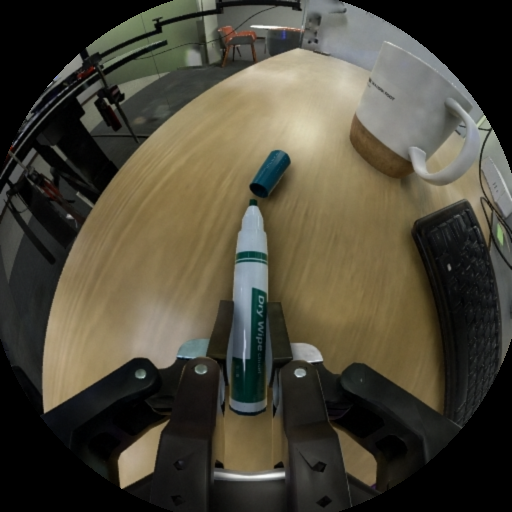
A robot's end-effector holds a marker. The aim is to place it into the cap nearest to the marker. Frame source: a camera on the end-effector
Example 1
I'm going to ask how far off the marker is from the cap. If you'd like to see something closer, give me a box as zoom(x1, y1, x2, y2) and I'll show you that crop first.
zoom(190, 160, 290, 260)
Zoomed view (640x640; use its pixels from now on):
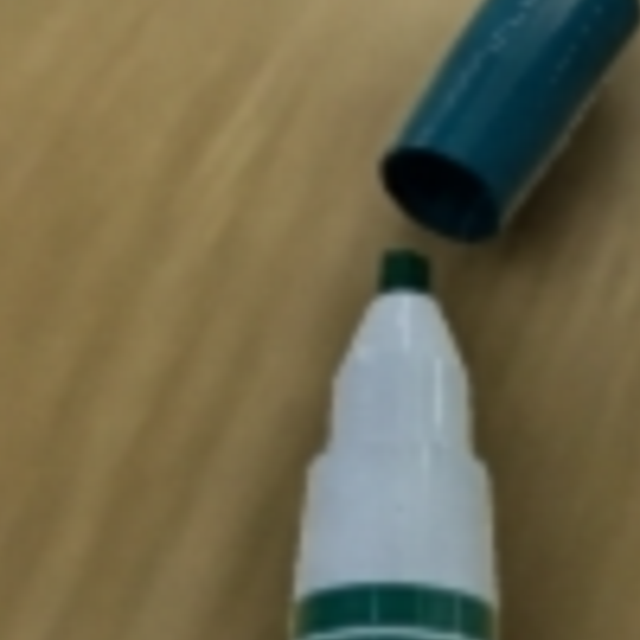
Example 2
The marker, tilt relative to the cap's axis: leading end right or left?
left
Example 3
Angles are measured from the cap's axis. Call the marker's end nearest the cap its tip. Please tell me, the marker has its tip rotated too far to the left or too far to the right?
Too far to the left.
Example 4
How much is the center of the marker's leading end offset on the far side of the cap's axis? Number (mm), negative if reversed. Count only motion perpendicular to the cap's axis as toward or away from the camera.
-1
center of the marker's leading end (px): (401, 248)
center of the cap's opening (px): (439, 196)
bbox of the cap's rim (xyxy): [382, 149, 498, 240]
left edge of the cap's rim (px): (384, 161)
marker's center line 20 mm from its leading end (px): (394, 432)
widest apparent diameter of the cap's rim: 129 px
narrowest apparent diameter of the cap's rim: 71 px
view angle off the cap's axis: 56 degrees
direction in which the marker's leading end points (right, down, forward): [0.02, -0.95, 0.30]
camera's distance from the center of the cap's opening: 12.1 cm
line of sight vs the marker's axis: 55 degrees
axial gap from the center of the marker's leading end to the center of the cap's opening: 8 mm
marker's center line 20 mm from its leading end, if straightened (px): (298, 410)
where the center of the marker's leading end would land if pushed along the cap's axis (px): (438, 192)
